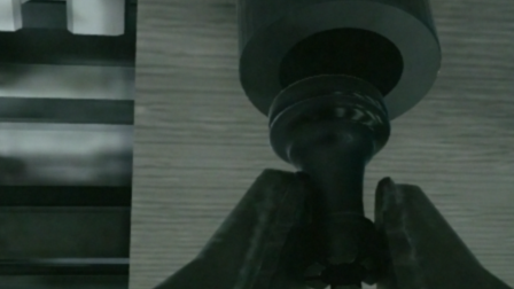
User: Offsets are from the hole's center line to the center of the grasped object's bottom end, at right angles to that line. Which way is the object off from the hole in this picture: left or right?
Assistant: left
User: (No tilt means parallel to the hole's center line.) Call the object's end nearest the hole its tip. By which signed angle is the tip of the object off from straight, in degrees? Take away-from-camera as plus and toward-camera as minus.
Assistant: -4°
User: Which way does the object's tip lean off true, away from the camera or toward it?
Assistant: Toward
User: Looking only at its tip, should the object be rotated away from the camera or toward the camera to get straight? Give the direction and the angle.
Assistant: Away from the camera, 4°
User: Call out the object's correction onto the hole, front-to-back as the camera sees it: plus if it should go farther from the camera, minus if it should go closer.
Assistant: +0.9 mm
